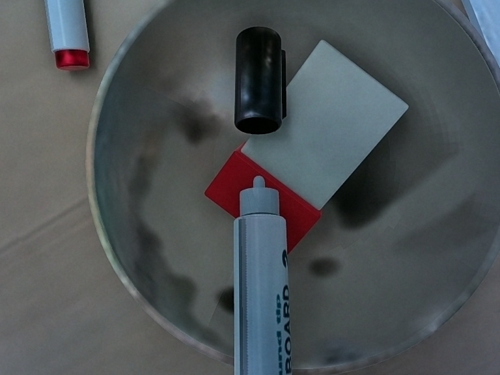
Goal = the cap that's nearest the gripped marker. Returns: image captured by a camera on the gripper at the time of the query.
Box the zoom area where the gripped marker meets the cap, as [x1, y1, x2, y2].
[100, 90, 340, 330]
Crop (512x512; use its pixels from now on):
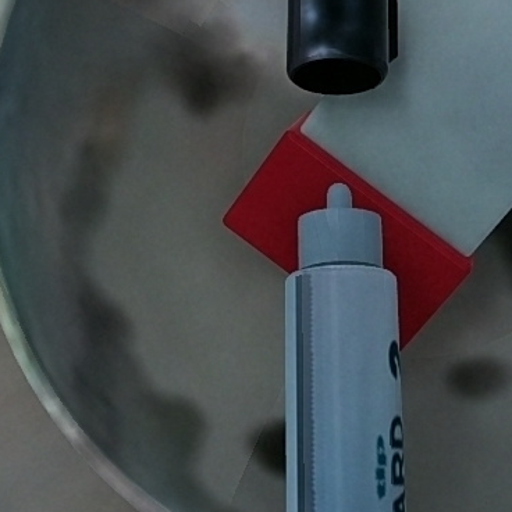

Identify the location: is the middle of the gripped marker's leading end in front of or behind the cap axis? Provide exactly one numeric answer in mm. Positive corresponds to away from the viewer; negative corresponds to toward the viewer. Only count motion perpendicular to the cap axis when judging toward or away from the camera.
-2

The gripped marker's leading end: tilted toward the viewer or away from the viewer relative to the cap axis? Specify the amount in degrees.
1° away

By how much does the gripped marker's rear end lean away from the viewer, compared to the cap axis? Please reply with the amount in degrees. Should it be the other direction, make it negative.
-1

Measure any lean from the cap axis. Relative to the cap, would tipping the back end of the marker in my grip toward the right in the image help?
No

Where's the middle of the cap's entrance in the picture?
(337, 77)

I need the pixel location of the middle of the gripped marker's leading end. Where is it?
(338, 183)

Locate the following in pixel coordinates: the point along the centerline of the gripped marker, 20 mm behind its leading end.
(342, 326)

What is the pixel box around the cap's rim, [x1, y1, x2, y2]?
[294, 59, 381, 94]

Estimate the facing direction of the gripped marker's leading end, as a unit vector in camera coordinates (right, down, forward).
[-0.02, -0.96, 0.29]

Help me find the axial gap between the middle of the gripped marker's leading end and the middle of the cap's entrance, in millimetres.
17

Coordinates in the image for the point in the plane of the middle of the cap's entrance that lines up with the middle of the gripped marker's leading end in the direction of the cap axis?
(339, 72)

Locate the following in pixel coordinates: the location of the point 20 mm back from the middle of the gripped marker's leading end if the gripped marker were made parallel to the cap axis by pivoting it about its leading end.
(338, 327)
